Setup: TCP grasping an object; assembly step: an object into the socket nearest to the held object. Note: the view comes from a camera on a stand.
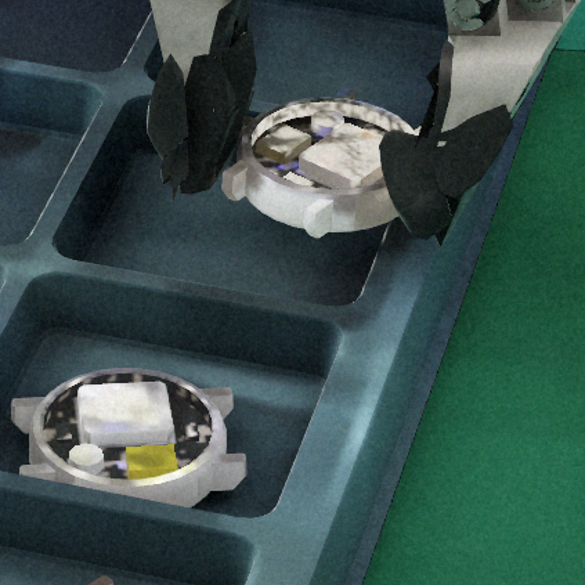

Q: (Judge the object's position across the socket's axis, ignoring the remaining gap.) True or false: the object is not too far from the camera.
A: True

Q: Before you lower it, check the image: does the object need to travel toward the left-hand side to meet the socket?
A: Yes
